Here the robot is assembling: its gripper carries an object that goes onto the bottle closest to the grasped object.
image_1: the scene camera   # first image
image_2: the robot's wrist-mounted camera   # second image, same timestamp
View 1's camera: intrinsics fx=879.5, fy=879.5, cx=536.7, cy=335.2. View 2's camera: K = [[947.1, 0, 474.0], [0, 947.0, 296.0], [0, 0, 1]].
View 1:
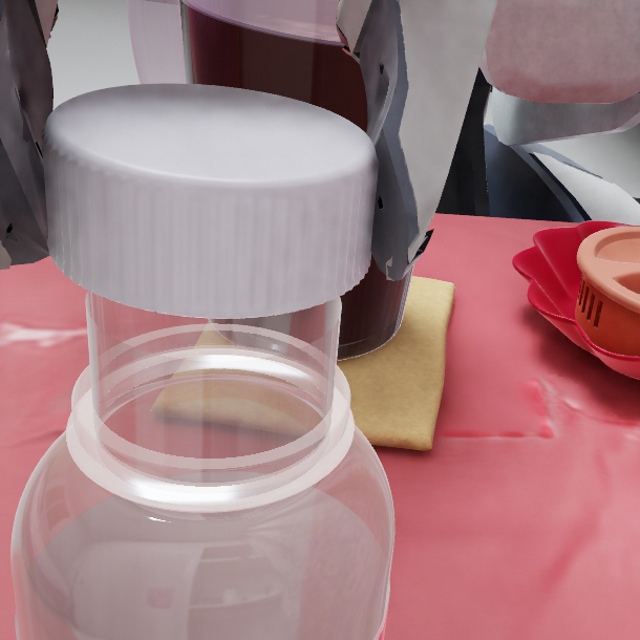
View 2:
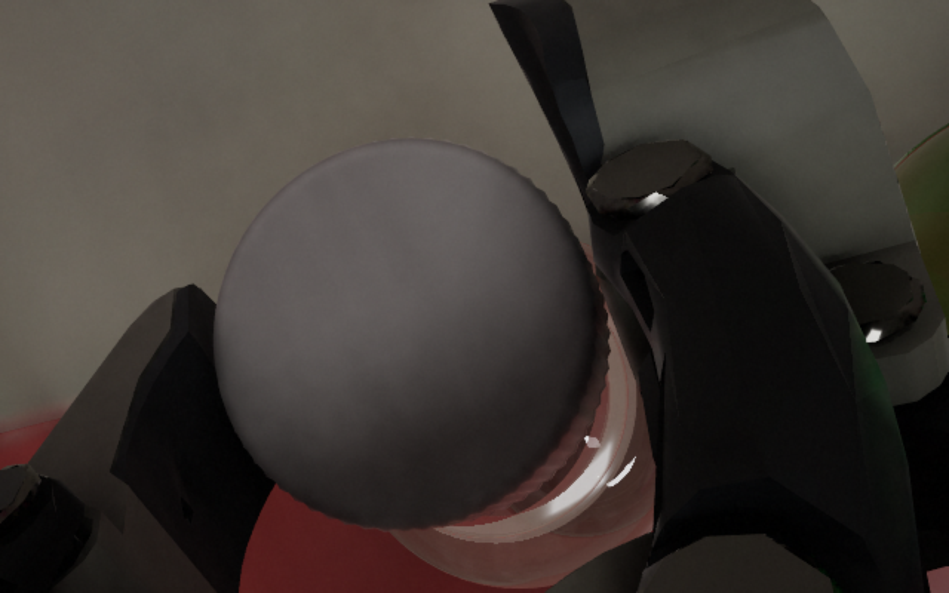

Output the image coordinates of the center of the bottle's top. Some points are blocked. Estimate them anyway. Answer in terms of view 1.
[218, 387]
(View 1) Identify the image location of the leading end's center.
[219, 247]
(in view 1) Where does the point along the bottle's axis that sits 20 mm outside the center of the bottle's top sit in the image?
[220, 276]
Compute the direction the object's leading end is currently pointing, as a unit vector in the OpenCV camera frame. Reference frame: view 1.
[-0.18, 0.86, 0.47]
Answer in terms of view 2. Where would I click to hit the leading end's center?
[433, 344]
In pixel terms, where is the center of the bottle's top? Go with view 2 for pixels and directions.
[483, 393]
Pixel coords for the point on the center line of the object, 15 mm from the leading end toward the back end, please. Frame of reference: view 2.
[399, 328]
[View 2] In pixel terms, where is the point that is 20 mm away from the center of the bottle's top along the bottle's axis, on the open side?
[452, 381]
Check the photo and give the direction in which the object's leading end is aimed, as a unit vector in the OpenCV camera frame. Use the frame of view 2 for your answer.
[0.20, 0.16, 0.97]
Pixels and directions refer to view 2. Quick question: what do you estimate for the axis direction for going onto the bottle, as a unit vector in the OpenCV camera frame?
[0.20, 0.17, 0.96]
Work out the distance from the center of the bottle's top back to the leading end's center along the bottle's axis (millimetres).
27 mm
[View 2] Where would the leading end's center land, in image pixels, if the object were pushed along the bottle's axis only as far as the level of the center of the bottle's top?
[478, 367]
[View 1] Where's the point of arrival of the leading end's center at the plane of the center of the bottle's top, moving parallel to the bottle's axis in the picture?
[216, 401]
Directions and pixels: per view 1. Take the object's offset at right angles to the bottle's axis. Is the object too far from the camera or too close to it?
Too close to the camera, by 4 mm.
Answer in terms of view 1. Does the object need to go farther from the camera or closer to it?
Farther from the camera, by 4 mm.
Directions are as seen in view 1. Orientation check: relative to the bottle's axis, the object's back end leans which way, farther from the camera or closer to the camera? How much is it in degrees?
farther, 0.7°
